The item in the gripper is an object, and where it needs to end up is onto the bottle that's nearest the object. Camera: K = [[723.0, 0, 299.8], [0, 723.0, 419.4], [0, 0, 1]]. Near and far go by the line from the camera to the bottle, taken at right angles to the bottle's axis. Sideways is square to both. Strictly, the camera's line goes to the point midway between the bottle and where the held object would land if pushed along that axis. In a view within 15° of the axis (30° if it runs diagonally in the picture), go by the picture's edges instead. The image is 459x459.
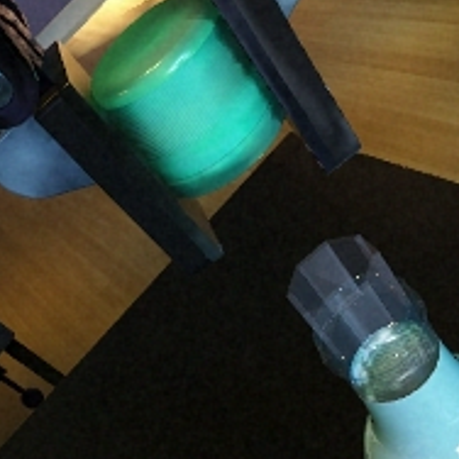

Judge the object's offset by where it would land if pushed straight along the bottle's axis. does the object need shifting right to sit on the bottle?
yes
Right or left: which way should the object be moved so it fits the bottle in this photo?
right
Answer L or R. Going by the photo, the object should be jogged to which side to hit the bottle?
R
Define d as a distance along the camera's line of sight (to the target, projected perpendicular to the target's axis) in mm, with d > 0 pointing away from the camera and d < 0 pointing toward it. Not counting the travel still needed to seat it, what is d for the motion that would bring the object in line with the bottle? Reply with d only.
-6
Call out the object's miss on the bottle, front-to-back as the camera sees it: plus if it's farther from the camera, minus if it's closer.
+6 mm
